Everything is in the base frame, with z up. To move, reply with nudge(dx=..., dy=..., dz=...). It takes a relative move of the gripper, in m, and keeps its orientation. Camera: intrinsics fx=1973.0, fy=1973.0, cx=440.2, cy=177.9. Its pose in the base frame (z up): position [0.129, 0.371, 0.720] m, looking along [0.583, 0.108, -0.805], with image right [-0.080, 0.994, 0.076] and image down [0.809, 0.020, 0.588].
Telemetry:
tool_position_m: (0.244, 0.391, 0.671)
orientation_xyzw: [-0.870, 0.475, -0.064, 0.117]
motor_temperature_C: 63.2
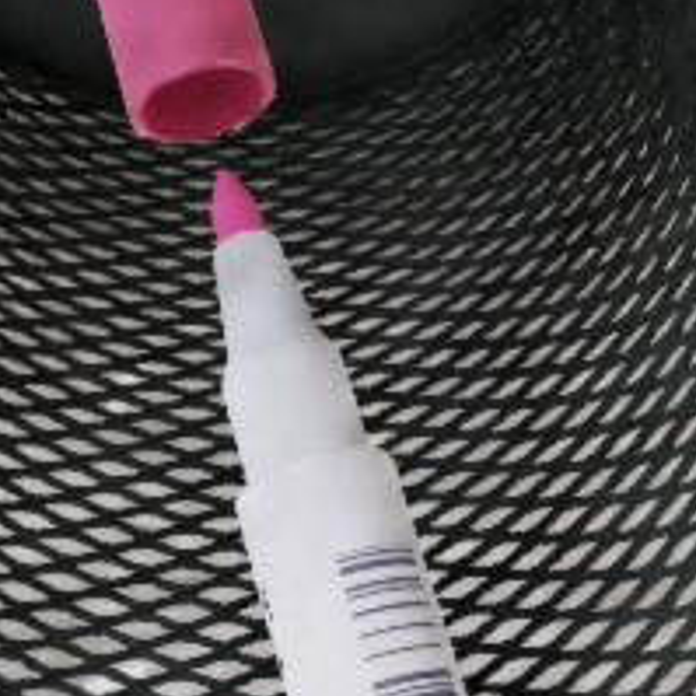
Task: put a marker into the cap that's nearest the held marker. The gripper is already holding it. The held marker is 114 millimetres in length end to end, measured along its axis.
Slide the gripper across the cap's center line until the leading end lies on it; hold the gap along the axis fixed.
nudge(dx=-0.001, dy=0.000, dz=0.001)
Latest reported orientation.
[-0.870, 0.475, -0.064, 0.117]
